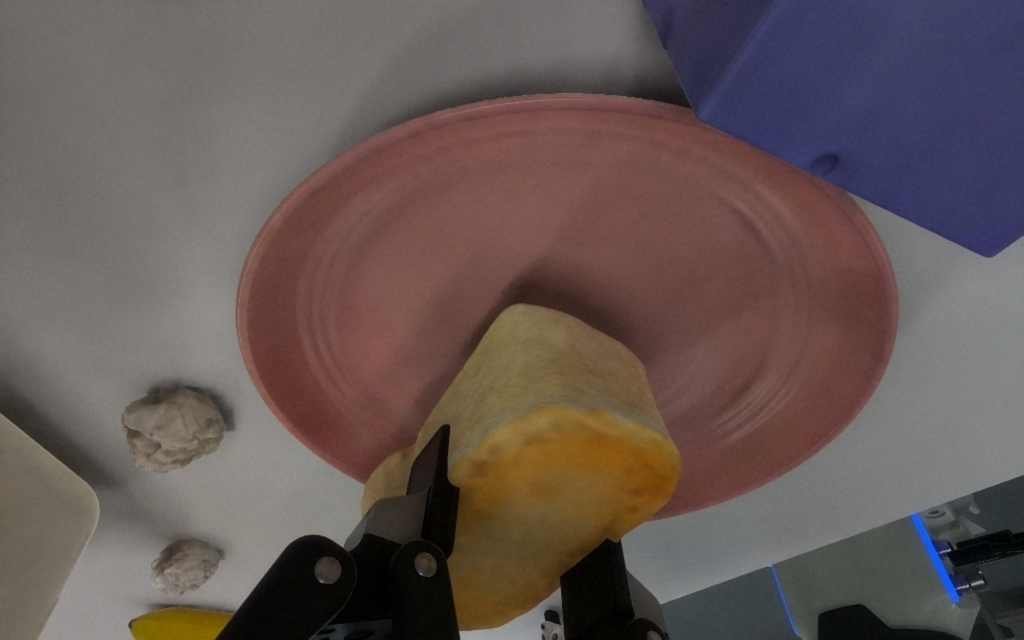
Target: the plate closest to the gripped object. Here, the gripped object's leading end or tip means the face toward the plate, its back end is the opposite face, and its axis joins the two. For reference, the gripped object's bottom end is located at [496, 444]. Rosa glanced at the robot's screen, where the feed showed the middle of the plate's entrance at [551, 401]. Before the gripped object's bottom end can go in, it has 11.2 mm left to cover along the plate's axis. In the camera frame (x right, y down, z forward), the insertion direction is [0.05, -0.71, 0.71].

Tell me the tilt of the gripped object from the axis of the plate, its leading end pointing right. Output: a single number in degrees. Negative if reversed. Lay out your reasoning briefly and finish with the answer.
Leading end at [496, 444]
30 mm back along its center line: [498, 526]
If it were straight, that would be at [489, 536]
The difference has a component of 9.2 px right
At about 3.54 px/mm, that's 9.2 / 3.54 = 2.6 mm
Its back end leans asin(2.6 / 30) = 5° that way, so its leading end points left
Answer: -5
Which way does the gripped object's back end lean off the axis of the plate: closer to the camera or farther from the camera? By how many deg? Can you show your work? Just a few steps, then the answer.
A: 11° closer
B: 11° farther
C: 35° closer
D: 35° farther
If it were straight, the gripped object would be seen about 59° from end-on
It's seen about 48° from end-on
Its back end leans 59 - 48 = 11° closer to the camera, so its leading end points farther from the camera
Answer: A
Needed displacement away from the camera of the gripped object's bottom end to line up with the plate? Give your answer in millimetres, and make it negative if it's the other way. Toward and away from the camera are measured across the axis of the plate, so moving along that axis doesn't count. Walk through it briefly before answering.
Leading end at [496, 444], plate at [551, 401]
Gap along the axis ≈ 11.2 mm
Pushed straight in, it lands at [498, 416]
Its miss has a component of 16.7 px farther from the camera
Scale that way ≈ 1.75 px/mm
Offset = 16.7 / 1.75 = 9.5 mm
Answer: -9.5
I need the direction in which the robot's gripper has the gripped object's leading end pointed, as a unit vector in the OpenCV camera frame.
[-0.04, -0.56, 0.82]
